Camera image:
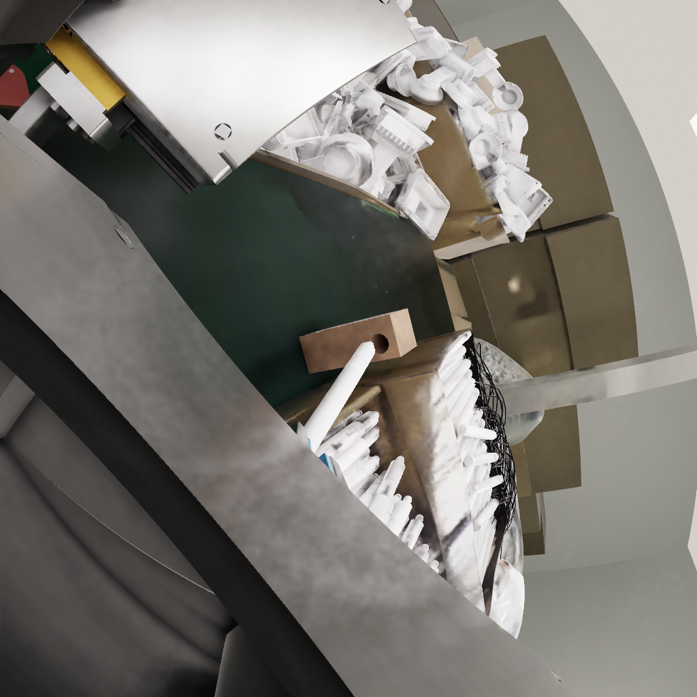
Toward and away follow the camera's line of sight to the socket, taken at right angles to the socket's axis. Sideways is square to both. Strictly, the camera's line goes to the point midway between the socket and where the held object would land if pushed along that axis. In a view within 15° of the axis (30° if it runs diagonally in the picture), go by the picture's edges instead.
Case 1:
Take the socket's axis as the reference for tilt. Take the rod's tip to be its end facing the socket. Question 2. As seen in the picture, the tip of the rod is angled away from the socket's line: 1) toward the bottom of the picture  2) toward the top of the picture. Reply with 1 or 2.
2
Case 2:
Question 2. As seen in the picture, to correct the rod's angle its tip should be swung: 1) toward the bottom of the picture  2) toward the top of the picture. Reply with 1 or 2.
1
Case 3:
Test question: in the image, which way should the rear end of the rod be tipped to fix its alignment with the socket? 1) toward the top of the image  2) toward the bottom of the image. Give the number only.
1
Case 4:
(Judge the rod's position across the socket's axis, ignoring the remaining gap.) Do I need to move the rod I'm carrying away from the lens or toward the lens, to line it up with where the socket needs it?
I need to move it away from the lens.
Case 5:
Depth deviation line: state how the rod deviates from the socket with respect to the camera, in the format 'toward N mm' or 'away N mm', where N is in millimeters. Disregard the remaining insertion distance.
toward 5 mm
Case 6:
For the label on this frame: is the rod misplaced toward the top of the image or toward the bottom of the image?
Top
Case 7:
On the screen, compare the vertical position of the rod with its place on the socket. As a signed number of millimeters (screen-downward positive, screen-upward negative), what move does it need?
+2 mm
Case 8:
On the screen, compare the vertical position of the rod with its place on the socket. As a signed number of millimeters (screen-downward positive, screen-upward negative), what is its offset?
-2 mm
